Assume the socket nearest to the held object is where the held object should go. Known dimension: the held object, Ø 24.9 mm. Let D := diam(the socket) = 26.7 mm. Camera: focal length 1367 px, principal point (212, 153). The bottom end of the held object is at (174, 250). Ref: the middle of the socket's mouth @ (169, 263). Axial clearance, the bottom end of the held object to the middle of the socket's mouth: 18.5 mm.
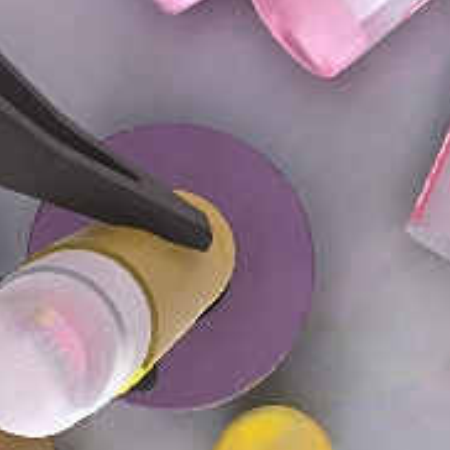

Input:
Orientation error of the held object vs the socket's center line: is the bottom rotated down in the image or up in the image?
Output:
up
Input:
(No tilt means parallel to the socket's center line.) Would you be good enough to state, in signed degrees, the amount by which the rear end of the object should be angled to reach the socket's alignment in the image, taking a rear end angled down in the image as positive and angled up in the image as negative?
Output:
-16°
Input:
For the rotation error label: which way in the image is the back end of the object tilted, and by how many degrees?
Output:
Left, 9°
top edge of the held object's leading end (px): (171, 189)
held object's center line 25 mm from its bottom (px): (145, 273)
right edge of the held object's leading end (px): (236, 252)
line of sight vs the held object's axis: 15°
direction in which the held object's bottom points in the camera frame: [0.19, -0.09, 0.98]
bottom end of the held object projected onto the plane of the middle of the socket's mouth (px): (179, 261)
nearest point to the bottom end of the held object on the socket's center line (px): (164, 253)
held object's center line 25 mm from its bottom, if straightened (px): (167, 234)
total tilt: 18°
